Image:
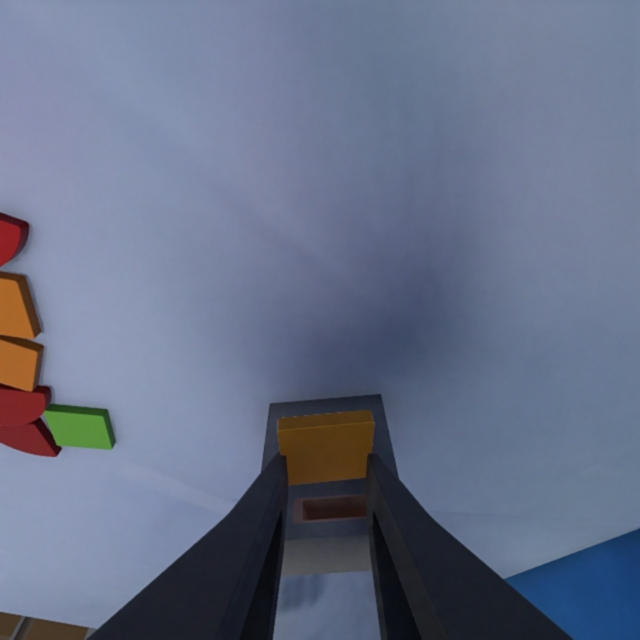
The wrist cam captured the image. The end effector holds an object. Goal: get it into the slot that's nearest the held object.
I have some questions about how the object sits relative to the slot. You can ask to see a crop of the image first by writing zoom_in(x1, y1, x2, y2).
zoom_in(260, 410, 430, 580)
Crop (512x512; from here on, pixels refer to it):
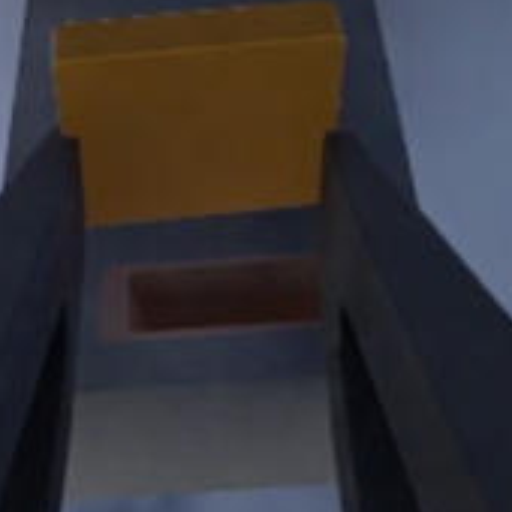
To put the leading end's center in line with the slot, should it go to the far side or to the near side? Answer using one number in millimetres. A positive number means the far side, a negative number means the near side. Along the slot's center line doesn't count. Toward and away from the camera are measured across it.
0
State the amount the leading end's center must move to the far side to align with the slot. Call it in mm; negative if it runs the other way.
0
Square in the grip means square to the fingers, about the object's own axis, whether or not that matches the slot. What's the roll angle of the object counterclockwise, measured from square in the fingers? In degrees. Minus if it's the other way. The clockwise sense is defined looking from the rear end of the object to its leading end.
6
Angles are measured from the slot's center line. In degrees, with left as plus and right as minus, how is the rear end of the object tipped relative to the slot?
-5°
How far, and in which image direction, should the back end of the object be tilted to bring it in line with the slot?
5° to the left
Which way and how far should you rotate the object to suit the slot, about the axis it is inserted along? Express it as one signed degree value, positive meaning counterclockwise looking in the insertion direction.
-4°
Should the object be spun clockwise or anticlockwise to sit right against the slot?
clockwise
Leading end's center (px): (201, 195)
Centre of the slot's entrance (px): (250, 293)
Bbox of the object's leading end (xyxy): [74, 162, 329, 230]
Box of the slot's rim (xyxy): [127, 254, 378, 333]
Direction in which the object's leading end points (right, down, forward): [0.02, 0.82, 0.57]
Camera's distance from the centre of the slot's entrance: 13.7 cm
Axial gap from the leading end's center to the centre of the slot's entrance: 21 mm
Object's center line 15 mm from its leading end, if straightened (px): (186, 107)
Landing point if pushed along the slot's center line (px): (218, 298)
